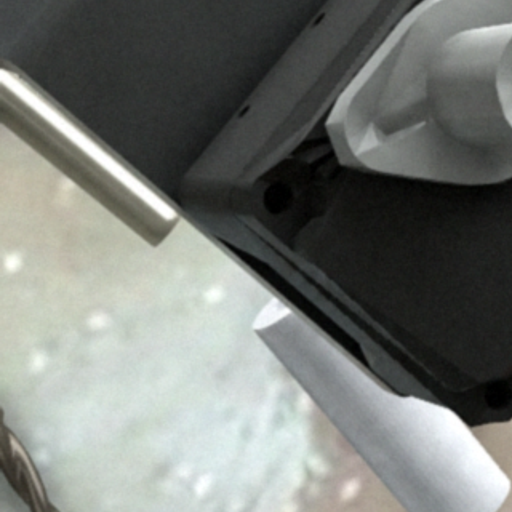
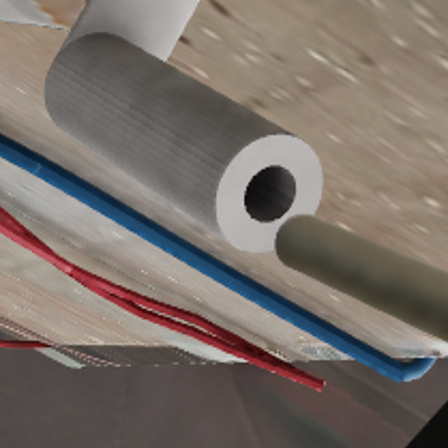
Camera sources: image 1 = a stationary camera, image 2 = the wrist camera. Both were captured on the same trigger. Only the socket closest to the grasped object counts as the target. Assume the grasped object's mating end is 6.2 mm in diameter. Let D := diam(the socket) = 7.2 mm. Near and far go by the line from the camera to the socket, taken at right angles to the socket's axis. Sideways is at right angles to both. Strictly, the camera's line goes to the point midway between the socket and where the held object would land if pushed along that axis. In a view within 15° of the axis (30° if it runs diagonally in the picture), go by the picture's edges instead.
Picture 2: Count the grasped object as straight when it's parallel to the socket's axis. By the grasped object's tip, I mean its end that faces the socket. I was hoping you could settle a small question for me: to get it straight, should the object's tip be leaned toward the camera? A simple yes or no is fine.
Yes
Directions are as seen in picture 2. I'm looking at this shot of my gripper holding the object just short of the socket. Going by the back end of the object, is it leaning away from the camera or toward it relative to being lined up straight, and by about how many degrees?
Toward the camera, 10°
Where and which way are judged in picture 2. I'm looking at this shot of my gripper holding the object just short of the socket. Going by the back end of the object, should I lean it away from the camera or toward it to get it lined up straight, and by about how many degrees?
Away from the camera, 10°
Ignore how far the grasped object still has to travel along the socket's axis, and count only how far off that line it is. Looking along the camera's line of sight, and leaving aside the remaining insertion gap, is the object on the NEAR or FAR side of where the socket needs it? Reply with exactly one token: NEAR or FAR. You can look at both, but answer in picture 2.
NEAR
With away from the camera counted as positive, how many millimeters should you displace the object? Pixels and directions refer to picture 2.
8.6 mm
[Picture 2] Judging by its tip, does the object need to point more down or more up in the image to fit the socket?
up
